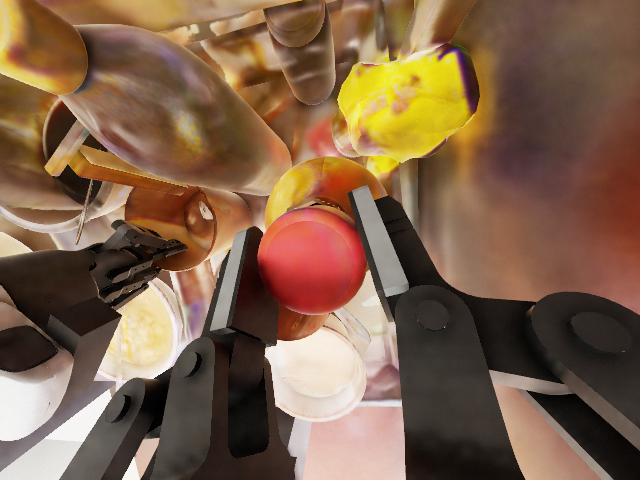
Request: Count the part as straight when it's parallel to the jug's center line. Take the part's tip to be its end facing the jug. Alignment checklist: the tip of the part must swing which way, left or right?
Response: left
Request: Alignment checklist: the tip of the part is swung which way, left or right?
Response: right
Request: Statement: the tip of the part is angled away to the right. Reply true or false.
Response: true
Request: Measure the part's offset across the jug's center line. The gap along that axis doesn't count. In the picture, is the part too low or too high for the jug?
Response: It's too low in the picture.
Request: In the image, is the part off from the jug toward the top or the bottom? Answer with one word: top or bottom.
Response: bottom
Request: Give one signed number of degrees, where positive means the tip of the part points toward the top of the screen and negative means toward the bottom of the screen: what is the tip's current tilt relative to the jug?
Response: 2.5
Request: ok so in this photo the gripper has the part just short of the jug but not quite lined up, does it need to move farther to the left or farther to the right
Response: farther to the left
